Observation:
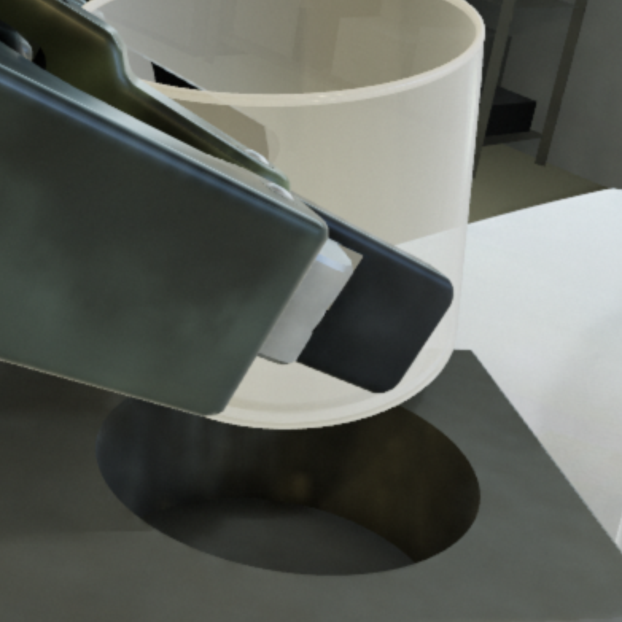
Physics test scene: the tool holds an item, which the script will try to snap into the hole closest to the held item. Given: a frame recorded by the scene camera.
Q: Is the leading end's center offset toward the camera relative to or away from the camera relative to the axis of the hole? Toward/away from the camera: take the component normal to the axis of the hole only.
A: away
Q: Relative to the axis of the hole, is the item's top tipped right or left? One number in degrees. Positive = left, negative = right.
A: +10
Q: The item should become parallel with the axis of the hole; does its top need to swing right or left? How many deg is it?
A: right, 10 deg
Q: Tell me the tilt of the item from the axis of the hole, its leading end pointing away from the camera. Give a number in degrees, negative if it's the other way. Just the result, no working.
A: +7
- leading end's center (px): [294, 344]
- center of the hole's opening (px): [293, 460]
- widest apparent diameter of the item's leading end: 313 px
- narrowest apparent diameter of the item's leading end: 165 px
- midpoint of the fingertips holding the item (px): [344, 261]
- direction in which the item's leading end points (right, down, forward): [-0.03, 0.80, 0.60]
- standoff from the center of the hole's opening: 8.3 mm
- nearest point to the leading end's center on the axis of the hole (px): [300, 417]
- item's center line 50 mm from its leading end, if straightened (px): [339, 75]
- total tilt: 13 deg
